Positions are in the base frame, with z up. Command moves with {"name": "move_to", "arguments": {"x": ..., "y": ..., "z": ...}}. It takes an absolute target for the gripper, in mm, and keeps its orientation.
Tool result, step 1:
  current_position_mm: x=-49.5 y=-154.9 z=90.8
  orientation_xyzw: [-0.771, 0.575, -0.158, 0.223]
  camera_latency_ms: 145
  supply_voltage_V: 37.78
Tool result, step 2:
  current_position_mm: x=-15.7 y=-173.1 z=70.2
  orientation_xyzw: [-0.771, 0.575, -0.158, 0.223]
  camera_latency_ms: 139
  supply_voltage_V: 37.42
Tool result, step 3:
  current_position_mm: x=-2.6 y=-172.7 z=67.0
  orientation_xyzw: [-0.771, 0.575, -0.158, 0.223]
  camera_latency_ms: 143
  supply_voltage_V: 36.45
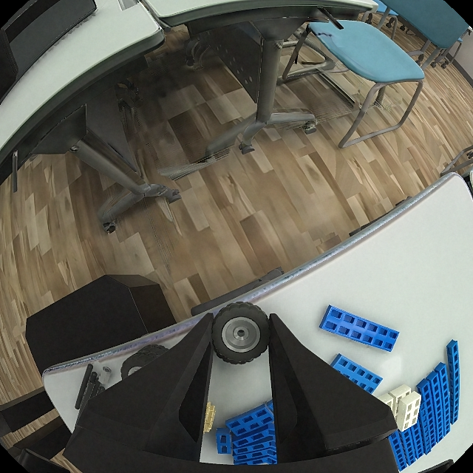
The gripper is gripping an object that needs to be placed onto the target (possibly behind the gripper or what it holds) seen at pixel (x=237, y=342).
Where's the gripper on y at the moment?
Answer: -172.7
